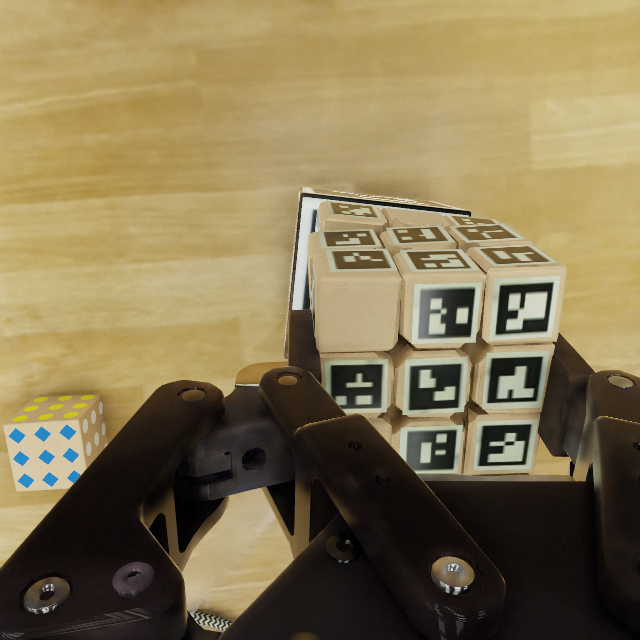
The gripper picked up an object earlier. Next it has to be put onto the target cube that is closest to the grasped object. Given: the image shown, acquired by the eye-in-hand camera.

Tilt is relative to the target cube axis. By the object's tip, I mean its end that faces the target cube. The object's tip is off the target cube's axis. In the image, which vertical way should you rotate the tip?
Down
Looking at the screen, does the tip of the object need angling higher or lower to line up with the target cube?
Lower
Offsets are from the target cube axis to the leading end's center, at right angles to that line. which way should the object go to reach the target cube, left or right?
left
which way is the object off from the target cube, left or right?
right
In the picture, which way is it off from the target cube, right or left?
right
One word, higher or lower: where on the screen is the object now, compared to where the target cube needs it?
lower
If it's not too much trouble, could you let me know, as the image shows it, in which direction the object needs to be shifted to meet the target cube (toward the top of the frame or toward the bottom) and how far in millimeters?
Toward the top of the frame, 1 mm
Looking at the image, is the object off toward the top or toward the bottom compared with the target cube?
It's off toward the bottom of the image.
